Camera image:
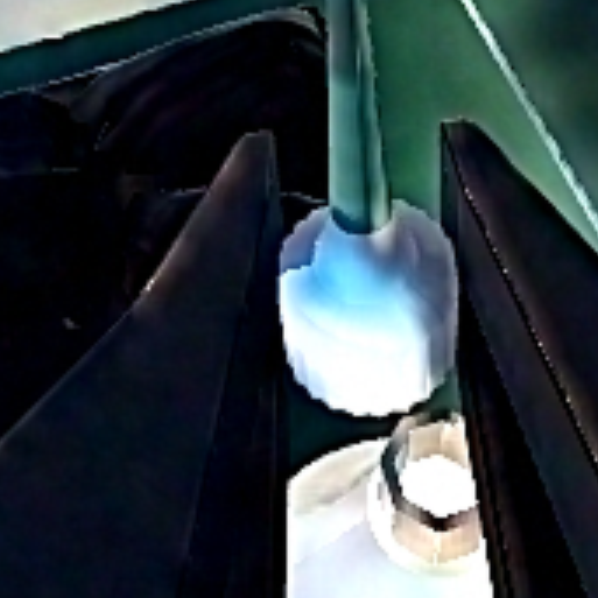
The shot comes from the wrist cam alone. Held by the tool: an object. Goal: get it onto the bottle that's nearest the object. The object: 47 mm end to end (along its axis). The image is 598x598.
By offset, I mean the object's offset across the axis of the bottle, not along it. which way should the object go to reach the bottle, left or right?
right
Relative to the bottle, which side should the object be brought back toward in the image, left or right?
Right
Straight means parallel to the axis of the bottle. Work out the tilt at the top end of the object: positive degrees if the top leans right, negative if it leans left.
-4°
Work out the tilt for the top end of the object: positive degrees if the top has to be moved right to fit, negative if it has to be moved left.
+4°
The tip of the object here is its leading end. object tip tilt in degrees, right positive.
4
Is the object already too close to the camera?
No
